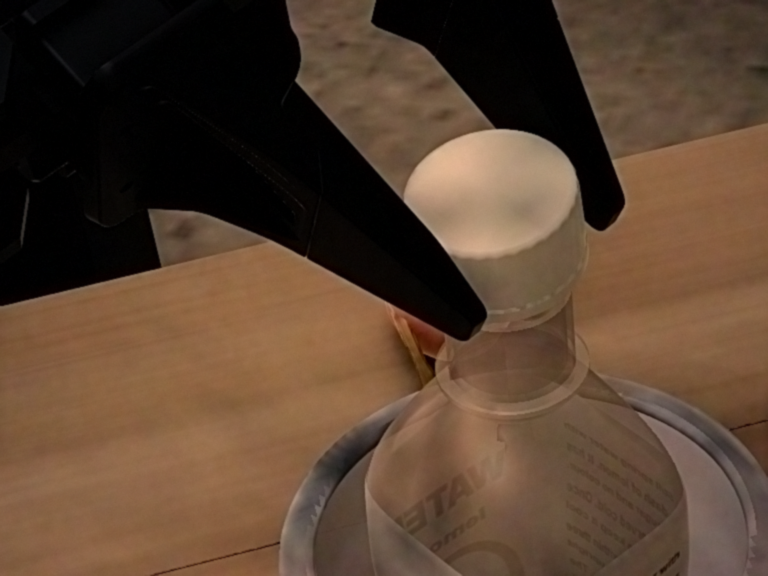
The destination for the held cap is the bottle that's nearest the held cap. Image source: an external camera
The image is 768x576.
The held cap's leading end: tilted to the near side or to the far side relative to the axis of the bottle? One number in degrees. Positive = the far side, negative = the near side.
9
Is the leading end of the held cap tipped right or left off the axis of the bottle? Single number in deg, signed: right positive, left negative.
4
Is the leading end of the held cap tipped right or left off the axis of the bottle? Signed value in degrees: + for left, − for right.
-4
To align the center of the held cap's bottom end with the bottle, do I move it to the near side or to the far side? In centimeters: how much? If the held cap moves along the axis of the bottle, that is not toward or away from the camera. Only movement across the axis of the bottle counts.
Near side, 0.4 cm
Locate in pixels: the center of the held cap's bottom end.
(502, 258)
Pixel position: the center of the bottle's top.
(505, 288)
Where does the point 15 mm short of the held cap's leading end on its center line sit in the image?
(492, 203)
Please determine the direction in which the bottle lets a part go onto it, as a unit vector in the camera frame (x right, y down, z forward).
[0.11, 0.77, 0.62]
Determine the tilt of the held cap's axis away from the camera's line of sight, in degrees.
43 degrees
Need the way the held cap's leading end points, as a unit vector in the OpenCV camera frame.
[0.18, 0.66, 0.73]
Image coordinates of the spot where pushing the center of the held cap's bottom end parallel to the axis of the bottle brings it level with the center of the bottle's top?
(504, 276)
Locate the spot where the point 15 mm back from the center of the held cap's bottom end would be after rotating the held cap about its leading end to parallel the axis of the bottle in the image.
(496, 194)
